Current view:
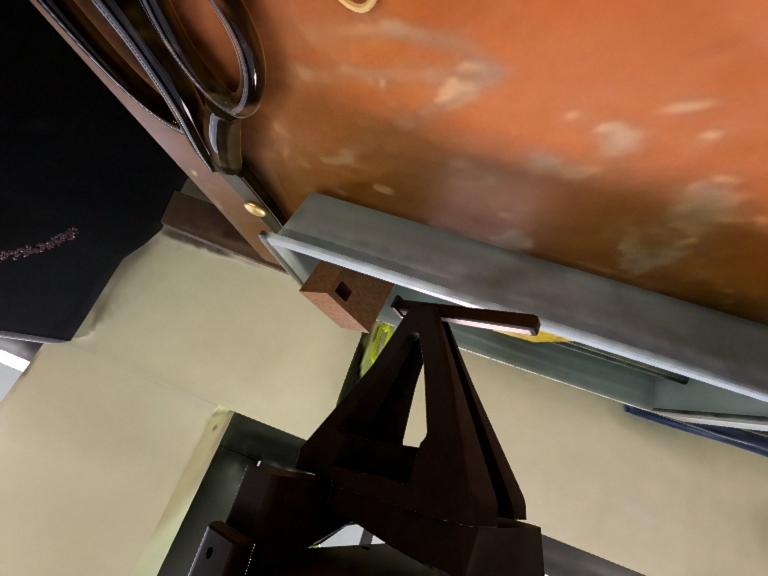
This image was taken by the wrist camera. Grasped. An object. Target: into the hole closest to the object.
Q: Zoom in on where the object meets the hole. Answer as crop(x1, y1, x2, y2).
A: crop(300, 190, 500, 390)
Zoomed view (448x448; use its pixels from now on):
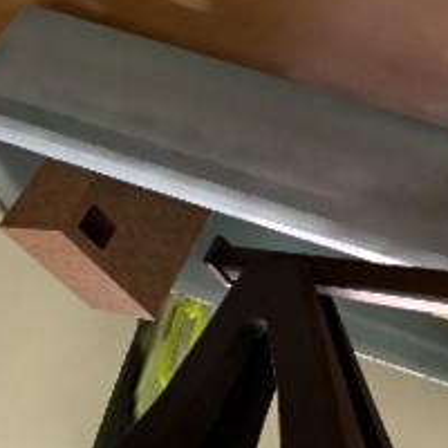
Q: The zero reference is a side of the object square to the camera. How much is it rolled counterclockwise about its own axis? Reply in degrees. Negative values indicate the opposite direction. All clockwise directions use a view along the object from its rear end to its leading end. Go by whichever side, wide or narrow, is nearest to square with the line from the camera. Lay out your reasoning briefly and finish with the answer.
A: Across its leading end, its midline runs from (211, 274) to (226, 246)
Square to the camera, that would run from (217, 277) to (221, 243)
So it's rolled about 29° clockwise
Final answer: -29
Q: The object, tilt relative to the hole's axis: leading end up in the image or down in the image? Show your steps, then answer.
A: Leading end at (219, 260)
50 mm back along its center line: (422, 288)
If it were straight, that would be at (427, 279)
The difference has a component of 9.0 px down in the image
At about 5.52 px/mm, that's 9.0 / 5.52 = 1.6 mm
Its rear end leans asin(1.6 / 50) = 2° that way, so its leading end points up in the image
Final answer: Up
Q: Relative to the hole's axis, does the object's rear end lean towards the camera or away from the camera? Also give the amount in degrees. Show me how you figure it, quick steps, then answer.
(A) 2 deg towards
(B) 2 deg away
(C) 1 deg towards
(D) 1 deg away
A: If it were straight, the object would be seen about 50° from end-on
It's seen about 48° from end-on
Its rear end leans 50 - 48 = 2° towards the camera, so its leading end points away from the camera
Final answer: A
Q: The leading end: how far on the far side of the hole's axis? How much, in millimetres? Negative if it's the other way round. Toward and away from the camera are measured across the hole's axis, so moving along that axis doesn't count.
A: -6.9
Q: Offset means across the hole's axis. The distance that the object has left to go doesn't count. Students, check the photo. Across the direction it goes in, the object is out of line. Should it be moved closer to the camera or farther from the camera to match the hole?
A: Farther
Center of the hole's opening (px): (98, 227)
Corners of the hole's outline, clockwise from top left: (93, 202), (117, 227), (102, 251), (77, 227)
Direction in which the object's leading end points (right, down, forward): [-0.70, -0.06, 0.71]
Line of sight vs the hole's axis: 39 deg
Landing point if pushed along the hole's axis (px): (77, 247)
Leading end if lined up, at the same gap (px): (239, 235)
